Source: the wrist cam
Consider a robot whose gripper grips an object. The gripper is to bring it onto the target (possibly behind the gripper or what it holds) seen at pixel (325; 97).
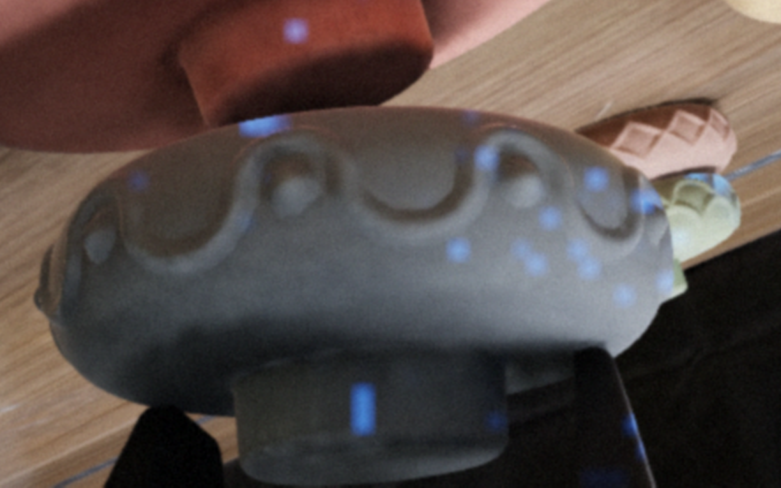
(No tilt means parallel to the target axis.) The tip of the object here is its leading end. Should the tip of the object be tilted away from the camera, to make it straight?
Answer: No
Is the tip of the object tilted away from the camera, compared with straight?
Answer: Yes
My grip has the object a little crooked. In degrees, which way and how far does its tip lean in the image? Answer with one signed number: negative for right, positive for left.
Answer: -14°
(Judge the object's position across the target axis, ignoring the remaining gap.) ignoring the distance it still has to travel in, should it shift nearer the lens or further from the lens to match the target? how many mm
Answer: further from the lens, 2 mm
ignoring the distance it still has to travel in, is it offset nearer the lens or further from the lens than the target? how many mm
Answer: nearer the lens, 2 mm
